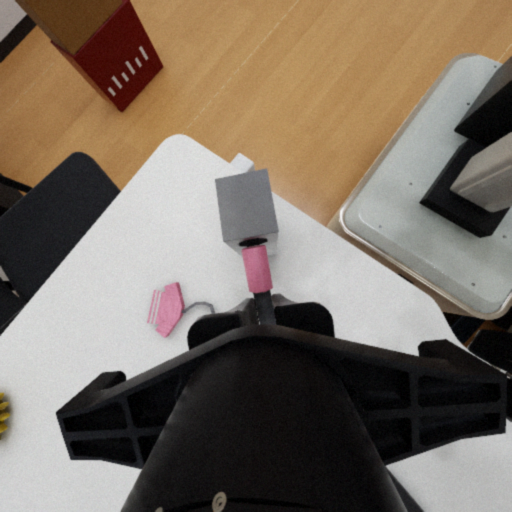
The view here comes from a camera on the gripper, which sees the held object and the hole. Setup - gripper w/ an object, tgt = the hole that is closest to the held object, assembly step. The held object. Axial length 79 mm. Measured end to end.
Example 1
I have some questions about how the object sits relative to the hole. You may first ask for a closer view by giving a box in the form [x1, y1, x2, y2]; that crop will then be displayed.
[170, 170, 330, 330]
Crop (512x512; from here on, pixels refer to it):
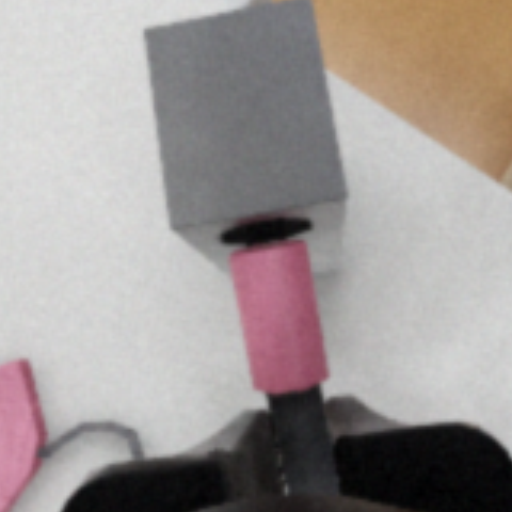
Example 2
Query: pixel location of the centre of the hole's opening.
(265, 232)
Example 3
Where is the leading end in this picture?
(267, 245)
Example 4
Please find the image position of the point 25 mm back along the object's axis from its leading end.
(285, 343)
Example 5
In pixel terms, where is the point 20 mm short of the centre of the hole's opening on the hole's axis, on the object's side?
(277, 310)
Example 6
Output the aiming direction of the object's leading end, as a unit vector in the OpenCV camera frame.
[-0.18, -0.98, -0.12]
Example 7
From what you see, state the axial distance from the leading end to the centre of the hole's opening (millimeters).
4.5 mm
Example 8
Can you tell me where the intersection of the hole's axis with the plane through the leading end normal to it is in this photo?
(267, 249)
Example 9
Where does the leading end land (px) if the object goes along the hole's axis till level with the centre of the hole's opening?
(264, 227)
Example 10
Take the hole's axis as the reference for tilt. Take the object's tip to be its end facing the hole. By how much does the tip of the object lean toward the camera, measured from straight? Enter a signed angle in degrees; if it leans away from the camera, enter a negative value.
16°
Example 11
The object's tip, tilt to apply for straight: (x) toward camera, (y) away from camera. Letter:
y
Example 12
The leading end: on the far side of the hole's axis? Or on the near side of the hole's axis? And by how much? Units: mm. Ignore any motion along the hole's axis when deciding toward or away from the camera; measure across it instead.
Can't tell exactly from this view: somewhere between 10.0 mm to the near side and 5.0 mm to the far side. A closer look or another angle would help.
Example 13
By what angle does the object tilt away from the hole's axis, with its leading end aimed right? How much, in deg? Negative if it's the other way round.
-1
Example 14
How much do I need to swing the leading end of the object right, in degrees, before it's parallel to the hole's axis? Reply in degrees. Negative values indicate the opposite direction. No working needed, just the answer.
1
